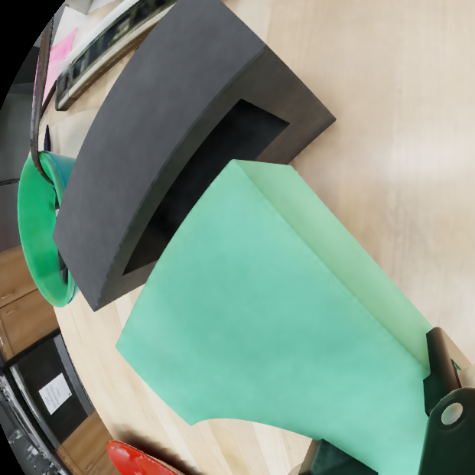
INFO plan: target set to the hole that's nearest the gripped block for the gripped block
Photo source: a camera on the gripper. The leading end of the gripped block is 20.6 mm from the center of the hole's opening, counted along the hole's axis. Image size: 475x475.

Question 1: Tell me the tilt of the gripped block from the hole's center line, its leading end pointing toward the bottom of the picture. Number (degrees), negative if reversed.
0
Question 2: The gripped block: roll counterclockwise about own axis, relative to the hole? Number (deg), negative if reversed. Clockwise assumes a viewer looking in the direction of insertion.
-1
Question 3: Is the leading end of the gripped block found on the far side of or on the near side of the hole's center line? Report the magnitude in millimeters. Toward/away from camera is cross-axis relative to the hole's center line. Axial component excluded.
Near side, 18.7 mm
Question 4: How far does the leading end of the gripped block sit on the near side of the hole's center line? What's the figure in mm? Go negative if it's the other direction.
+18.7
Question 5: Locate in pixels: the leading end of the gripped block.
[188, 256]
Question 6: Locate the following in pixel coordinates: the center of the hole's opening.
[199, 194]
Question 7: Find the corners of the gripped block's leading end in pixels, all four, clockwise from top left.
[231, 157], [290, 164], [173, 302], [113, 346]
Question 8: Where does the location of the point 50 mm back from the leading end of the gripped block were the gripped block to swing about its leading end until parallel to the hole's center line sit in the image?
[302, 376]
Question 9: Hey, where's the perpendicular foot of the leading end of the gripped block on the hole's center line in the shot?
[230, 234]
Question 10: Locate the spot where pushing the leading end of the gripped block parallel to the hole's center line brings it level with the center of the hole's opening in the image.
[152, 206]
